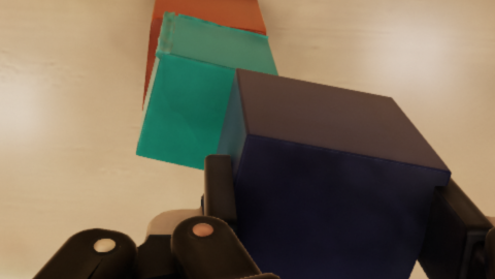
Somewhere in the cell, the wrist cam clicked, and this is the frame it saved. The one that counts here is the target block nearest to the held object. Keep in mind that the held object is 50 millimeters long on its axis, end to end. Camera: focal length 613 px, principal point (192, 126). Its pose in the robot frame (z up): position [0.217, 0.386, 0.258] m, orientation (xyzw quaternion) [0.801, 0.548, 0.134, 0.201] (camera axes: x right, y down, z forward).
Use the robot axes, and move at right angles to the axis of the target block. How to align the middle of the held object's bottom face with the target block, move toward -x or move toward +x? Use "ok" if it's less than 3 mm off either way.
-x

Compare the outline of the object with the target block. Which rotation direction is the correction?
Clockwise

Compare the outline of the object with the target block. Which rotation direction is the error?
Counterclockwise

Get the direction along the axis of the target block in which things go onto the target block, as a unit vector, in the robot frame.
[0.00, 0.00, -1.00]

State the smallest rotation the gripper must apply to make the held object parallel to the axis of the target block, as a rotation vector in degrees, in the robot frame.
[1, 4, 0]

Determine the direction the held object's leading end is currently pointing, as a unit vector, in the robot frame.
[0.08, -0.02, -1.00]

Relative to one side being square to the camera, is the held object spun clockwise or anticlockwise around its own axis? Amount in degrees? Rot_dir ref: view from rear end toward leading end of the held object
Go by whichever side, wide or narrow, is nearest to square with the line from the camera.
clockwise, 30 degrees

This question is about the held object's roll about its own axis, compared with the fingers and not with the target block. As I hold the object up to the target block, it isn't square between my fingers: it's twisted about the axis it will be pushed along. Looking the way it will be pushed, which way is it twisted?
Clockwise

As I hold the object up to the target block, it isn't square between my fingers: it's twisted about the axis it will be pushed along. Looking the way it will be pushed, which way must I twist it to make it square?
Counterclockwise

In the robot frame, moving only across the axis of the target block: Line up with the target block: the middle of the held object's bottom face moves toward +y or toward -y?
-y

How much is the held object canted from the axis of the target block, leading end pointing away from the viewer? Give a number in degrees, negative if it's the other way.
5
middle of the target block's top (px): (203, 118)
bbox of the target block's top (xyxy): [131, 49, 281, 181]
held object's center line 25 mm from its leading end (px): (306, 191)
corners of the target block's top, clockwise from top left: (156, 49), (281, 79), (246, 181), (131, 155)
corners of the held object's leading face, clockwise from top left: (235, 66), (392, 96), (346, 230), (203, 204)
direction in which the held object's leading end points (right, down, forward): [0.02, -0.40, 0.92]

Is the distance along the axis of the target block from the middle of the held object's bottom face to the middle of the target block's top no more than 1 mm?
no
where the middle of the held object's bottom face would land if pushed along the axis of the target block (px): (281, 108)
